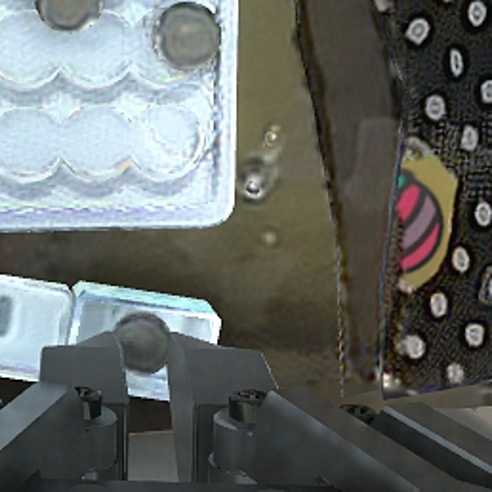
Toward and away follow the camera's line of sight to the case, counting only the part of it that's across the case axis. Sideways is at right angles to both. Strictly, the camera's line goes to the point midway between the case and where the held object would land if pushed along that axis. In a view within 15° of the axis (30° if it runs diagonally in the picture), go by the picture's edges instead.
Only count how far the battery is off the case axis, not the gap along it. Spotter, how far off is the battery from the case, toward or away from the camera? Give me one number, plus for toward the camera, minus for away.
+2 mm

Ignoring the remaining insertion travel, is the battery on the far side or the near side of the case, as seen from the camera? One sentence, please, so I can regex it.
It is on the near side.

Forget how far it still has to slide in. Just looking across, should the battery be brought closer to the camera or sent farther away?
farther away

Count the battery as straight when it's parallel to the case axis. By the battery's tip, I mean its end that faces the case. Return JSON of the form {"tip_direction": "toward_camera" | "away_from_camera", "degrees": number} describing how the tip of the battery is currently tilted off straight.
{"tip_direction": "away_from_camera", "degrees": 8}

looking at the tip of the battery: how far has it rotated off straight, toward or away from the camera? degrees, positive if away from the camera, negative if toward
+8°

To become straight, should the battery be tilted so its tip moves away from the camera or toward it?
It should be tilted so its tip moves toward the camera.
